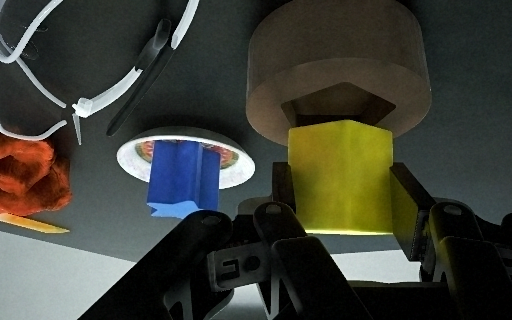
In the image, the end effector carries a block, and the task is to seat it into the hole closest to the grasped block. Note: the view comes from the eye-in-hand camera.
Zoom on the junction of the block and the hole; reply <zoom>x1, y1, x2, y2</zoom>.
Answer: <zoom>210, 50, 470, 310</zoom>
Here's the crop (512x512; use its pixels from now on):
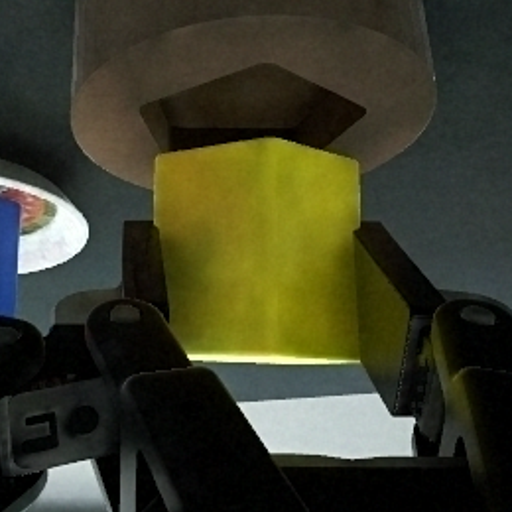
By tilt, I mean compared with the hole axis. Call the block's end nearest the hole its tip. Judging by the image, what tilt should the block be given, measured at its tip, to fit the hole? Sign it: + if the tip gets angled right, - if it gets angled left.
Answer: -2.8°
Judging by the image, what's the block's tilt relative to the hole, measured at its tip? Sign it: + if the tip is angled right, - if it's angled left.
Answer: 2.8°
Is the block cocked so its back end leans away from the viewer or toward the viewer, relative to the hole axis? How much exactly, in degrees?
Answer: 11.7 degrees away
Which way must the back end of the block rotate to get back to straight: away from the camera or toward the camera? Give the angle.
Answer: Toward the camera, 11.7°
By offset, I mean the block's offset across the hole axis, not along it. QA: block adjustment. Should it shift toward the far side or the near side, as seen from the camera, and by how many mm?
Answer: Near side, 2.4 mm
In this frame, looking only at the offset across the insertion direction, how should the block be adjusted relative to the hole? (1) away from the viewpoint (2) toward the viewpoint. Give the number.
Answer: 2
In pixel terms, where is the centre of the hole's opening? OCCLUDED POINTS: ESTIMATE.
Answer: [247, 127]
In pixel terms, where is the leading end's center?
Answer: [251, 165]
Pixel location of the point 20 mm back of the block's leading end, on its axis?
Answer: [251, 261]
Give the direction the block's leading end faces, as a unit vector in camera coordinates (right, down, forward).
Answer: [0.04, -0.98, 0.20]
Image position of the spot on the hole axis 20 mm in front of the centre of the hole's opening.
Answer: [251, 215]
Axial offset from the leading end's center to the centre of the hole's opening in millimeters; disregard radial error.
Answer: 7.8 mm
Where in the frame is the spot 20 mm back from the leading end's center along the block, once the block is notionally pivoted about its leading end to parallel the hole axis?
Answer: [256, 256]
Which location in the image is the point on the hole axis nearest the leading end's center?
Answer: [248, 160]
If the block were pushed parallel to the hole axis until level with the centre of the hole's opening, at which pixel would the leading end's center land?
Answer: [249, 132]
